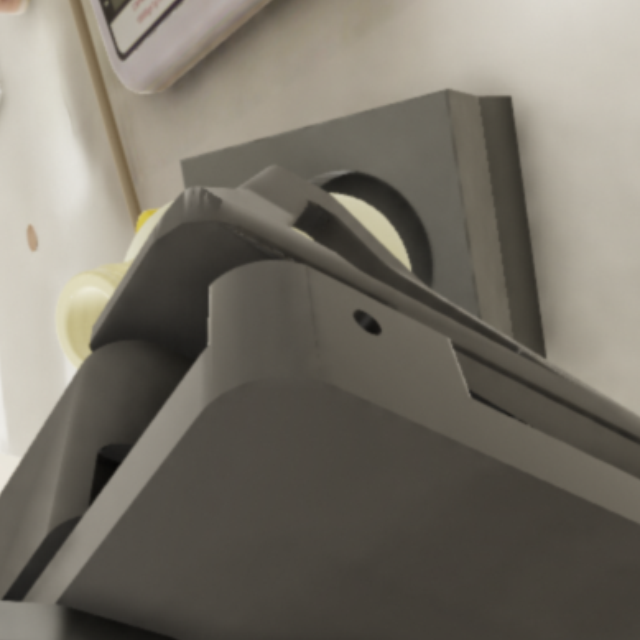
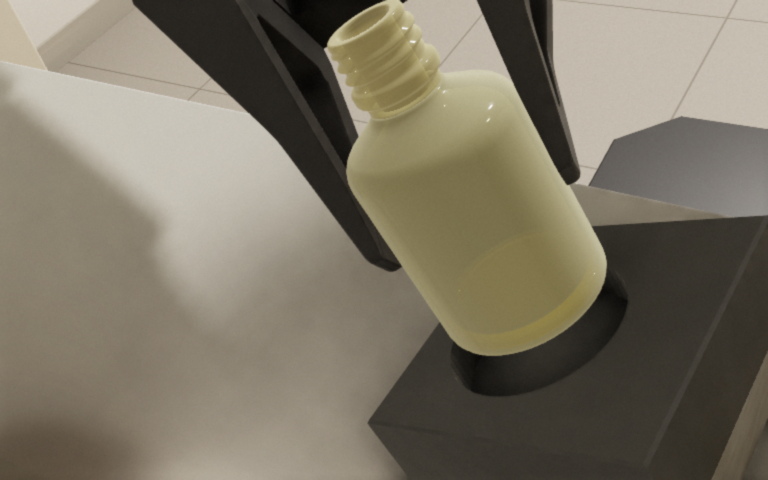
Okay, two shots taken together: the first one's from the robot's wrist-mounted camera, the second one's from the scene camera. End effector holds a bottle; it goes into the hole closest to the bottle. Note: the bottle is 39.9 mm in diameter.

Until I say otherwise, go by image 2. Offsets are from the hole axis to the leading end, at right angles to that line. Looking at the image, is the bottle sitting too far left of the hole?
No

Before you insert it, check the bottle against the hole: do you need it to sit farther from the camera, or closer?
Closer

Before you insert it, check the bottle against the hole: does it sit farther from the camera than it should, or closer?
Farther

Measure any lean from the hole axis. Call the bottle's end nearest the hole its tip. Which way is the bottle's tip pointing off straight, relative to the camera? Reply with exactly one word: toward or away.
away
